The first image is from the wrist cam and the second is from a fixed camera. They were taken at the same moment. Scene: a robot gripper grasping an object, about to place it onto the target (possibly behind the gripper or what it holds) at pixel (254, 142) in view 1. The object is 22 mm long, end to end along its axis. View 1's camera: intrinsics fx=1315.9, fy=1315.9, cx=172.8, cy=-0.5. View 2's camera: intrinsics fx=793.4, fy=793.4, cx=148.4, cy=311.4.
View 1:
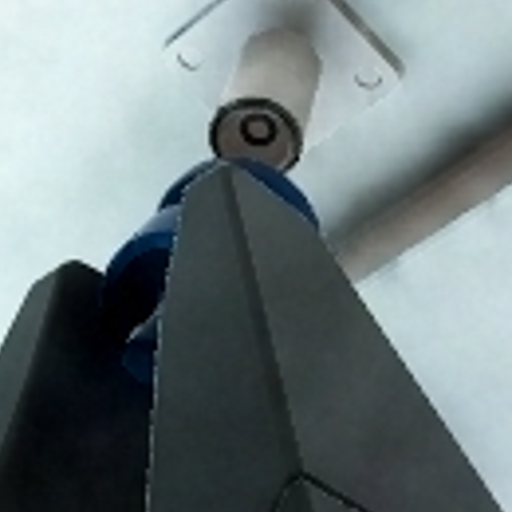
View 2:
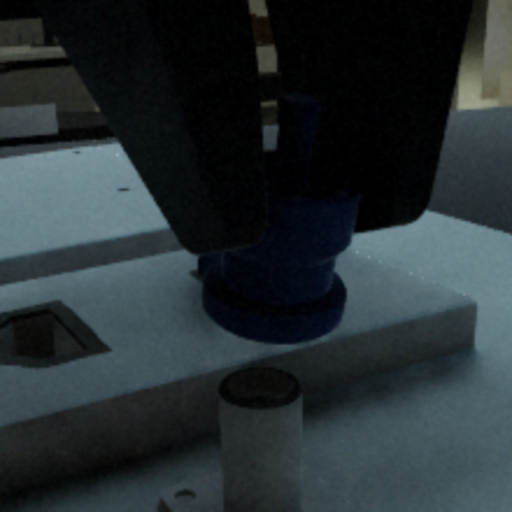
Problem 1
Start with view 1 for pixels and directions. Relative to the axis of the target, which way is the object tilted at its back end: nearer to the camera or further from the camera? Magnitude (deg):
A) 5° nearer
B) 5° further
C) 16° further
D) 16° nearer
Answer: A
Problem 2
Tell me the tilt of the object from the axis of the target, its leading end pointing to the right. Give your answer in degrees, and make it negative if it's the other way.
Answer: 11
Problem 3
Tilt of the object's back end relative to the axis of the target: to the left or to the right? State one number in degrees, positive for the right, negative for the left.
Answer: -11
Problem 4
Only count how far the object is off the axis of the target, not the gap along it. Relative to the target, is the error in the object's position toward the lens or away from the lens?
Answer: Away from the lens
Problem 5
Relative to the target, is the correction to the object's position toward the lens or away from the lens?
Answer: Toward the lens
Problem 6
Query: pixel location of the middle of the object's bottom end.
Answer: [241, 234]
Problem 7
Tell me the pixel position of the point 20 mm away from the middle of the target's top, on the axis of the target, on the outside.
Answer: [212, 272]
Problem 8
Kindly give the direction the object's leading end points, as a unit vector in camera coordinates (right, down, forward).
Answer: [0.36, -0.25, 0.90]
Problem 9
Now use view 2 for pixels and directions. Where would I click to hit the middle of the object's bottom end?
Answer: [271, 308]
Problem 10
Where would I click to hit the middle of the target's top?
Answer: [259, 384]
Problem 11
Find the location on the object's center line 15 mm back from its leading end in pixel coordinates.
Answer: [290, 171]
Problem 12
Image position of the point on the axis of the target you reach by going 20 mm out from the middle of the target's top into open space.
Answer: [256, 188]
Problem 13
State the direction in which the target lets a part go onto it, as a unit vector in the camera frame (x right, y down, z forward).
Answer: [0.07, 0.93, 0.37]
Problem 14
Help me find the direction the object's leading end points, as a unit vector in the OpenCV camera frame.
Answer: [-0.04, 0.85, 0.52]
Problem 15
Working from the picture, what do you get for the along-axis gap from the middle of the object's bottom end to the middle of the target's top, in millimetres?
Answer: 6.0
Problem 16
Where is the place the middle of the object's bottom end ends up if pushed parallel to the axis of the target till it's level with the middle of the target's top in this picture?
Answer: [272, 360]
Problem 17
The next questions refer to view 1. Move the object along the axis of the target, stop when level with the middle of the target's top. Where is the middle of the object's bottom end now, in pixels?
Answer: [252, 197]
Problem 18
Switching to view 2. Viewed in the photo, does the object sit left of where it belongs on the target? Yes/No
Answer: No
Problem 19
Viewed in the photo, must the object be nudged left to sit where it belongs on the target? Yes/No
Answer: Yes
